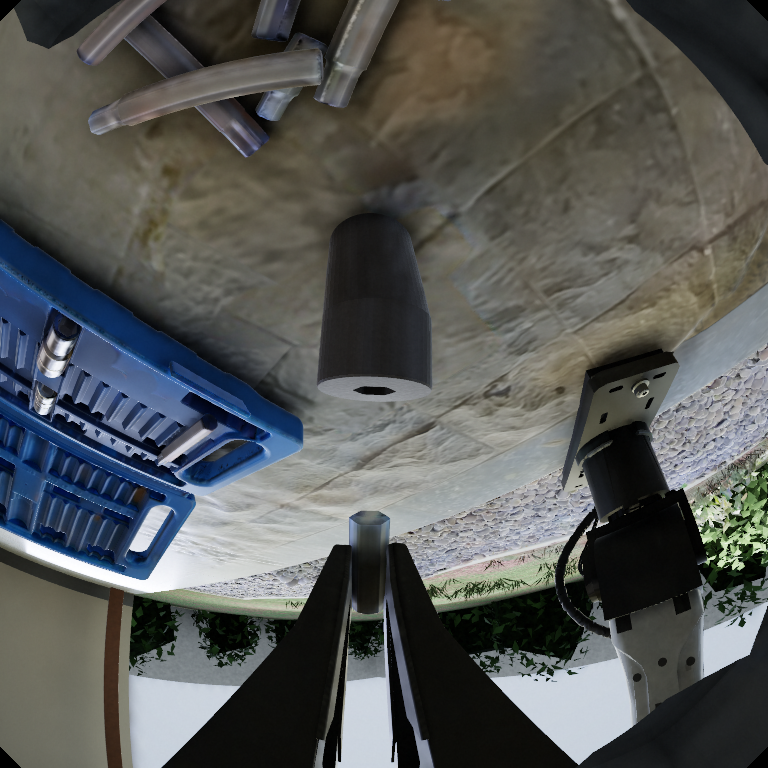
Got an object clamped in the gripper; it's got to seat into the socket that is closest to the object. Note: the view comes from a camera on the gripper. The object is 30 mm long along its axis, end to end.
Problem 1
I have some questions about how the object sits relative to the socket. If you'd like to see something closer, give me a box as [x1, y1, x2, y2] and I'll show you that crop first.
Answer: [100, 270, 520, 690]
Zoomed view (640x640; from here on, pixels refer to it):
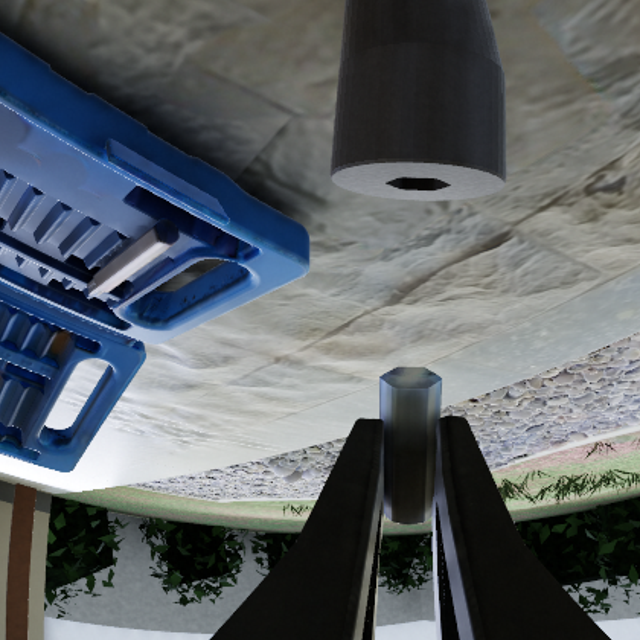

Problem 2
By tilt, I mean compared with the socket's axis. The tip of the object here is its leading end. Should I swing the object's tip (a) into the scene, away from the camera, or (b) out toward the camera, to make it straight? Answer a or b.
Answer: a

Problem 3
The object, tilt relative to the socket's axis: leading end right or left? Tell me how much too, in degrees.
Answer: 0°
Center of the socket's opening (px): (418, 184)
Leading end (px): (411, 374)
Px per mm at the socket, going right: 5.4
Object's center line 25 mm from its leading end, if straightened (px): (407, 505)
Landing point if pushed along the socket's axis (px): (417, 182)
